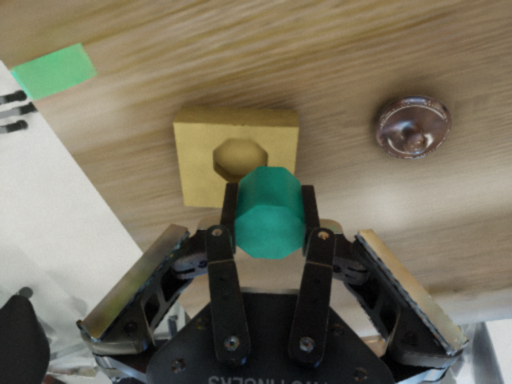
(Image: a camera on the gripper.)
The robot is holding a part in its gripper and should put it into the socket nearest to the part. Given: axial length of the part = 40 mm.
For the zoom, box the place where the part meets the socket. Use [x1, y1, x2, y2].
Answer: [200, 80, 380, 260]
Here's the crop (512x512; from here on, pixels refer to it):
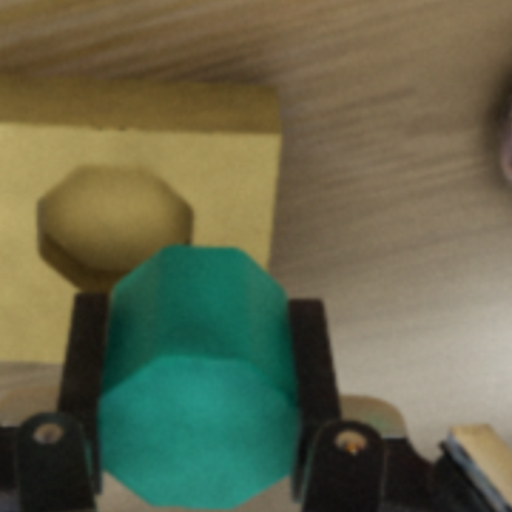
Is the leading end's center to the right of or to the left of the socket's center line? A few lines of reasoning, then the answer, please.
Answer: Leading end at (198, 318), socket at (114, 233)
Gap along the axis ≈ 33.8 mm
Pushed straight in, it lands at (201, 236)
Its miss has a component of 86.5 px to the right
Scale that way ≈ 4.04 px/mm
Offset = 86.5 / 4.04 = 21.4 mm
So: Right
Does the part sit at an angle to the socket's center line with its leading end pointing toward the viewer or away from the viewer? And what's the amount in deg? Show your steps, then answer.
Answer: If it were straight, the part would be seen about 37° from end-on
It's seen about 34° from end-on
Its rear end leans 37 - 34 = 3° toward the viewer, so its leading end points away from the viewer
So: Away, 3 degrees
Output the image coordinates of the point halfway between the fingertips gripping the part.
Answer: (199, 328)
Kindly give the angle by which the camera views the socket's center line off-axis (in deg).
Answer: 32 degrees
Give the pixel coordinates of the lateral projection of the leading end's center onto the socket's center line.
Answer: (100, 314)
